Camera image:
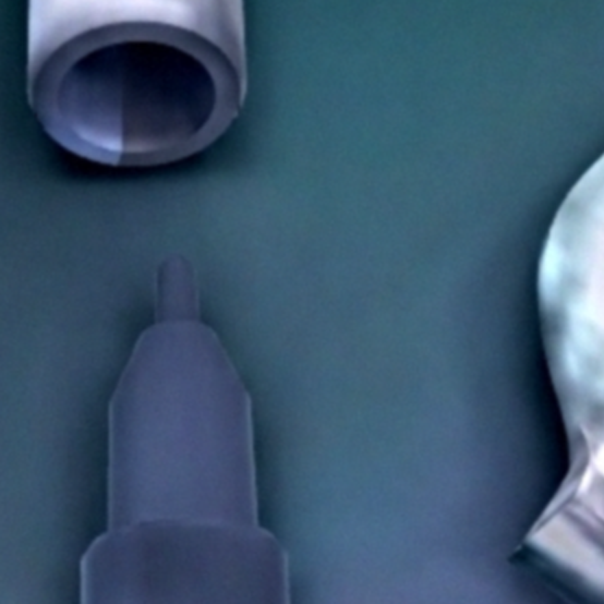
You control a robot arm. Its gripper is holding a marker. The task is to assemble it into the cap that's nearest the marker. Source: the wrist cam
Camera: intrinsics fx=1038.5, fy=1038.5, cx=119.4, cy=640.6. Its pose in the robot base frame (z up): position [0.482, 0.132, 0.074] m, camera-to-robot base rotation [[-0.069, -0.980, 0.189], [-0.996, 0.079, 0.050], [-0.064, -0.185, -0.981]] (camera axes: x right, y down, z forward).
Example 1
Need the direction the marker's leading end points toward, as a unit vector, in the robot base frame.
[1.00, -0.05, -0.01]
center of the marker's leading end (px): (175, 253)
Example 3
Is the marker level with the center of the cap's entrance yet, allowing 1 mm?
no
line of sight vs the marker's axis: 58.2°
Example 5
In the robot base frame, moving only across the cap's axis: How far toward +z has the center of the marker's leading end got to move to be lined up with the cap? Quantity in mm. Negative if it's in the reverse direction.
2
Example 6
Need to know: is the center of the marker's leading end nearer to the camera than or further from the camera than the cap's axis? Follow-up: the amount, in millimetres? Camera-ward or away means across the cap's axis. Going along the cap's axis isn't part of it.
2 mm further
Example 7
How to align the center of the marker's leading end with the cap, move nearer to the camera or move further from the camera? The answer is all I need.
nearer
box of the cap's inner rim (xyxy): [57, 41, 216, 152]
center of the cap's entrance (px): (136, 100)
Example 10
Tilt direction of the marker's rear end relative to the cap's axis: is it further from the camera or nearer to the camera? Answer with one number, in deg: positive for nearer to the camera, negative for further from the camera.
0.6
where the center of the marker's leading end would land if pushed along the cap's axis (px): (172, 119)
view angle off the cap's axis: 51.8°
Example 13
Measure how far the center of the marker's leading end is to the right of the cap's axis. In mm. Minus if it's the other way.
3
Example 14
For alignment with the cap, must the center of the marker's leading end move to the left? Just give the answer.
yes
